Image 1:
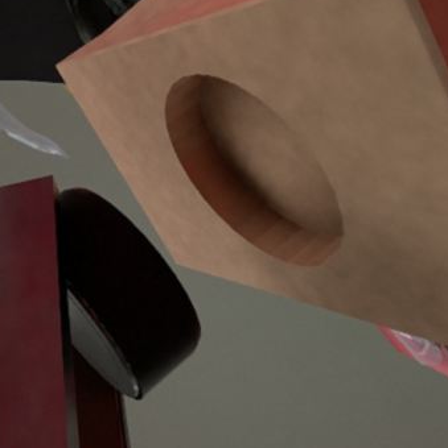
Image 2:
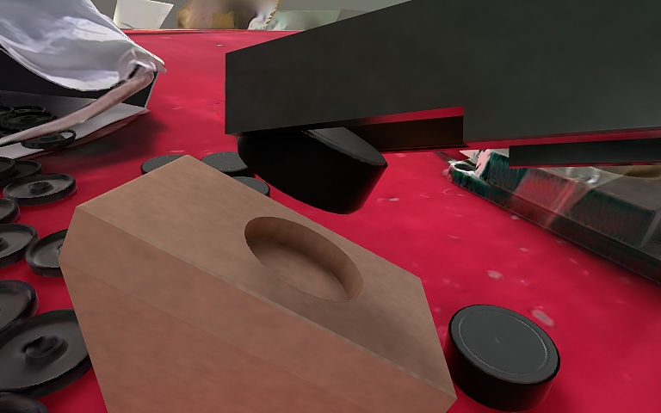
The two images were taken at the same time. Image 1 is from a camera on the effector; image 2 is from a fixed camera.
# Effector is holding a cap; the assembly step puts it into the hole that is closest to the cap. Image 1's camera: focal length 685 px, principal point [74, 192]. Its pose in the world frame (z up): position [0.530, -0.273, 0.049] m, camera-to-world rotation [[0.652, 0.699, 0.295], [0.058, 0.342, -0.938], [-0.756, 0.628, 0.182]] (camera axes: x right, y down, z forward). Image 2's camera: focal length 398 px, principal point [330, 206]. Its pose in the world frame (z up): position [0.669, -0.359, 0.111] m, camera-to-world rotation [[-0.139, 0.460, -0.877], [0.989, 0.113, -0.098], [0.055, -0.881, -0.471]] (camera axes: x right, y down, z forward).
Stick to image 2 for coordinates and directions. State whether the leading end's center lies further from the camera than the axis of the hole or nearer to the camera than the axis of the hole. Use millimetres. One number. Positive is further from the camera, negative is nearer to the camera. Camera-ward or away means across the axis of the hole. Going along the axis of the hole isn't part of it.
-5.9
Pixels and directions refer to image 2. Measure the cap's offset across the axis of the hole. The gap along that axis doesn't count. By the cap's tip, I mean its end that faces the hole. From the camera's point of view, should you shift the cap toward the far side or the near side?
The far side
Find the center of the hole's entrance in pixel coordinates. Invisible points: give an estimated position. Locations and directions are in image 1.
[245, 174]
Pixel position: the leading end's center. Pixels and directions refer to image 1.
[131, 266]
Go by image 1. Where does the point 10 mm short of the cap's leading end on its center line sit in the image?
[86, 302]
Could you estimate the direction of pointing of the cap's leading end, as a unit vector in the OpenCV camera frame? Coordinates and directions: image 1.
[0.77, -0.58, 0.27]
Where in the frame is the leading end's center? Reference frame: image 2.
[299, 176]
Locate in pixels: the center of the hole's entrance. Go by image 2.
[306, 254]
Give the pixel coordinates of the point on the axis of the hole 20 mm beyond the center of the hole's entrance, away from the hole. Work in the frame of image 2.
[341, 195]
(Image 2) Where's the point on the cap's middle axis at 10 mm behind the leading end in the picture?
[318, 141]
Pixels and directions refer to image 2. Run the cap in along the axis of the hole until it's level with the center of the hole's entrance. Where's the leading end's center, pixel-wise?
[264, 242]
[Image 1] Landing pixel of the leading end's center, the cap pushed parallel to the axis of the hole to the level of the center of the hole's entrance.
[218, 196]
